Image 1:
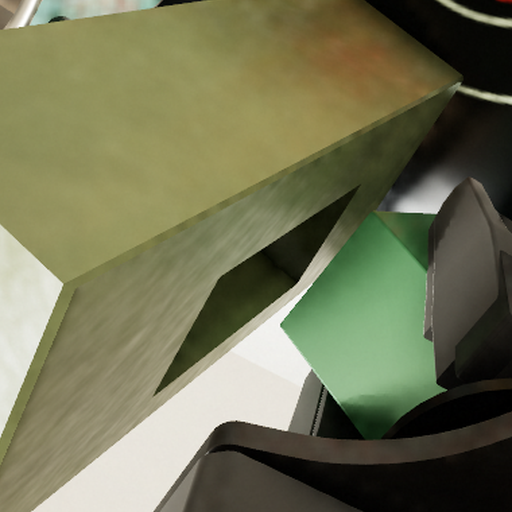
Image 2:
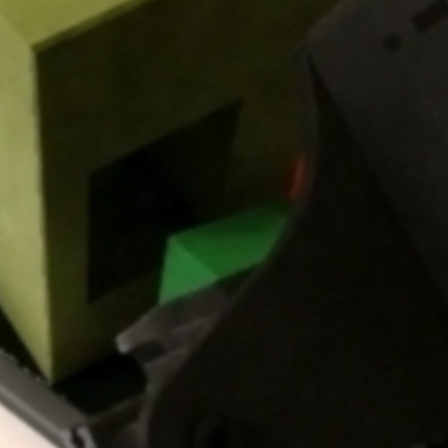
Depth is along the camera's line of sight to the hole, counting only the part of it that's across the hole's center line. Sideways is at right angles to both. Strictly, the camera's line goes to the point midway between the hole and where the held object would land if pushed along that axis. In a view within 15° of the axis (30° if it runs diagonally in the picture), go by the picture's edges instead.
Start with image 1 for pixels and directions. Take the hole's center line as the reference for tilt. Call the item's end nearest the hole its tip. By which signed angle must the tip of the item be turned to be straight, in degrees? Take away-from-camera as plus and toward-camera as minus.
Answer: -13°
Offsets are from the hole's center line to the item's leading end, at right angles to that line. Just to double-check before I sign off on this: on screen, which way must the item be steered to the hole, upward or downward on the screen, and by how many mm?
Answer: Downward, 15.4 mm
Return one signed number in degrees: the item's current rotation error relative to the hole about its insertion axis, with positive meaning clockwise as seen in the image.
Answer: 14
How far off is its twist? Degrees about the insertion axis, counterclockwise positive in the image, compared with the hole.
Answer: -14
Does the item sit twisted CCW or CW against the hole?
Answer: It sits twisted 14° CW.
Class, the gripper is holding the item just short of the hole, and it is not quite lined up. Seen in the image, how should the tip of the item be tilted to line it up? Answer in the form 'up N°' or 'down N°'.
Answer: down 9°
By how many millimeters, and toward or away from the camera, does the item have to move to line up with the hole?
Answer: 11.1 mm toward the camera.
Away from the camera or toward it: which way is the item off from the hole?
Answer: away
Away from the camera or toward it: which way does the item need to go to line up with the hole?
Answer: toward
